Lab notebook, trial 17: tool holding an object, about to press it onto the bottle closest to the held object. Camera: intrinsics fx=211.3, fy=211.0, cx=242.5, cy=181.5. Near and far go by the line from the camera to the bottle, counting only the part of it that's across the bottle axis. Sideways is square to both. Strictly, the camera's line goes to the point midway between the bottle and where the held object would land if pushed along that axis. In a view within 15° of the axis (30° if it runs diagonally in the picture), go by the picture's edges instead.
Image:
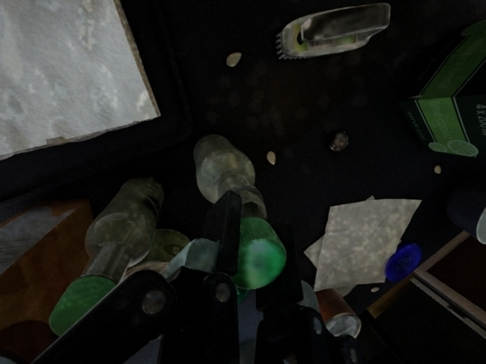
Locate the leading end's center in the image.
(247, 241)
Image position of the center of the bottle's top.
(248, 217)
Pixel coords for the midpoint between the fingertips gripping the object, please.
(250, 216)
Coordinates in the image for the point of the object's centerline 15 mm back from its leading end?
(256, 264)
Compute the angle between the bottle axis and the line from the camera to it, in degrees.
33°
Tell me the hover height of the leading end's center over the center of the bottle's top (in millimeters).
14 mm
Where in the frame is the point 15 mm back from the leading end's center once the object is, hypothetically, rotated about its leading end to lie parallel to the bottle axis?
(256, 263)
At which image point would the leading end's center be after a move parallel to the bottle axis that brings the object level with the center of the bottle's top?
(240, 226)
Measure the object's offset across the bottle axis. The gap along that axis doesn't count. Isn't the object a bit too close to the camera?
No
